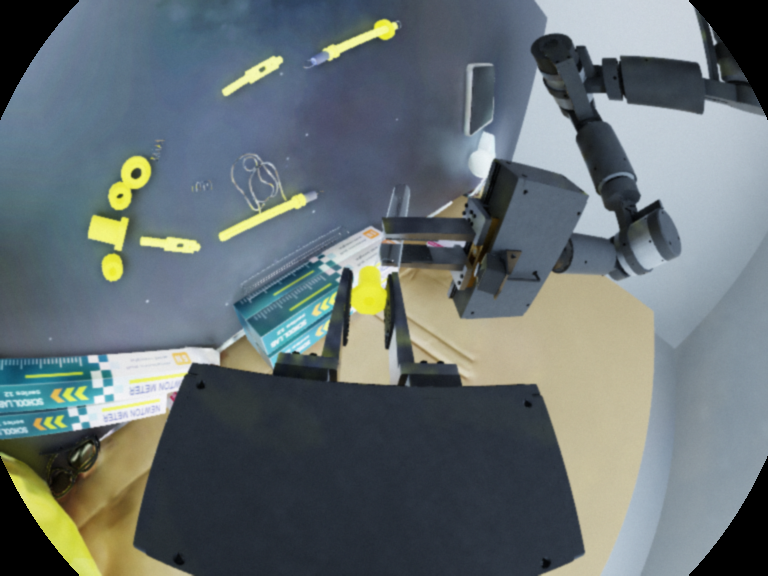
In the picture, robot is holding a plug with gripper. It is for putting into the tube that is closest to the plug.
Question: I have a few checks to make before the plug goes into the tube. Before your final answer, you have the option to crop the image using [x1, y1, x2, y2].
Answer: [320, 220, 420, 320]
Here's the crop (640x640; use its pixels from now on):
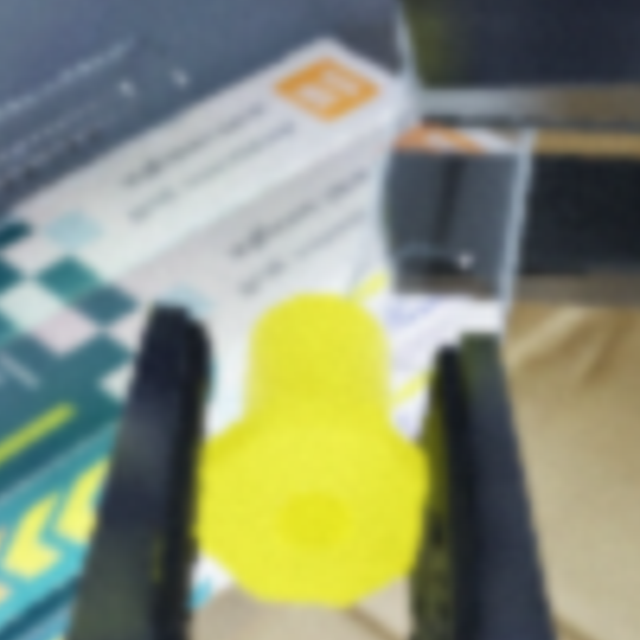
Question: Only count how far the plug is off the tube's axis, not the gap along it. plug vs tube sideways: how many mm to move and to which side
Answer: 10.8 mm, right
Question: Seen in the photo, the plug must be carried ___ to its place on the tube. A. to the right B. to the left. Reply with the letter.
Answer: A
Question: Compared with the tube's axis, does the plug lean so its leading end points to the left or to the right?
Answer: left
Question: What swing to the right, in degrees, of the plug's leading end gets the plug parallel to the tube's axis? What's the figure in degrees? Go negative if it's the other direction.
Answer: 8
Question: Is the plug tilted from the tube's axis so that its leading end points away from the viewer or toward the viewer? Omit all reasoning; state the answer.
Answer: away
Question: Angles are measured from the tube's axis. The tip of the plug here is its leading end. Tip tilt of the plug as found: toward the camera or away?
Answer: As found, the tip is tilted 5° away from the camera.
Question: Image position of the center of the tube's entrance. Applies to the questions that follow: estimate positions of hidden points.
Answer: (425, 314)
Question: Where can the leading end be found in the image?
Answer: (318, 349)
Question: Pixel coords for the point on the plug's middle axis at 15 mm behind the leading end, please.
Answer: (315, 435)
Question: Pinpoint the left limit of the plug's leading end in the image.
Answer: (247, 339)
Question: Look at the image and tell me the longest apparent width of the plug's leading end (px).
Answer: 144
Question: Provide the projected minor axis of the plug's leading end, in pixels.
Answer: 115
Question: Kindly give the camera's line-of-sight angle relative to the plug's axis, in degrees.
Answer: 37
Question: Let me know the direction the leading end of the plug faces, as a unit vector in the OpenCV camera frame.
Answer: [-0.02, -0.64, 0.77]
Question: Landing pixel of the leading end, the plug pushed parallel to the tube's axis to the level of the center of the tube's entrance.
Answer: (332, 297)
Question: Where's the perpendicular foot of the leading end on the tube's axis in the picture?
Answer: (414, 367)
